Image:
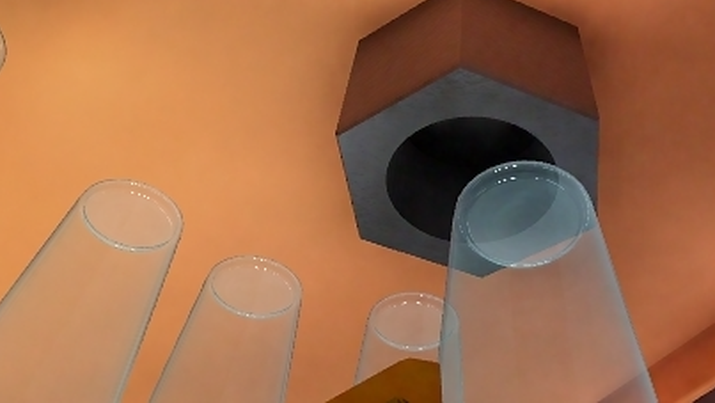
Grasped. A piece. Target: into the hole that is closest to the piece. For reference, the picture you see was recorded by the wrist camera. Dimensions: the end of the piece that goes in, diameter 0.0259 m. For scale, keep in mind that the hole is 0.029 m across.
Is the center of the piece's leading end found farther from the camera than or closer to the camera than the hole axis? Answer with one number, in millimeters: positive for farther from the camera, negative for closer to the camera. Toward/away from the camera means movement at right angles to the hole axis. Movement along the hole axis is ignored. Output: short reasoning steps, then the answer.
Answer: Leading end at (523, 216), hole at (472, 184)
Gap along the axis ≈ 2.3 mm
Pushed straight in, it lands at (522, 206)
Its miss has a component of 23.9 px farther from the camera
Scale that way ≈ 4.24 px/mm
Offset = 23.9 / 4.24 = 5.6 mm
Answer: 5.6
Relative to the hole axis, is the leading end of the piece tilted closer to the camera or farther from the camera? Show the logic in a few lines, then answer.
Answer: If it were straight, the piece would be seen about 47° from end-on
It's seen about 42° from end-on
Its back end leans 47 - 42 = 5° closer to the camera, so its leading end points farther from the camera
Answer: farther
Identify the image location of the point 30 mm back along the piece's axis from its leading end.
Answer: (540, 375)
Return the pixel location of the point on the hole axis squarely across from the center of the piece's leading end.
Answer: (472, 193)
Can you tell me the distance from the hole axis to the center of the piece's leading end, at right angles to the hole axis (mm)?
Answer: 10.1 mm
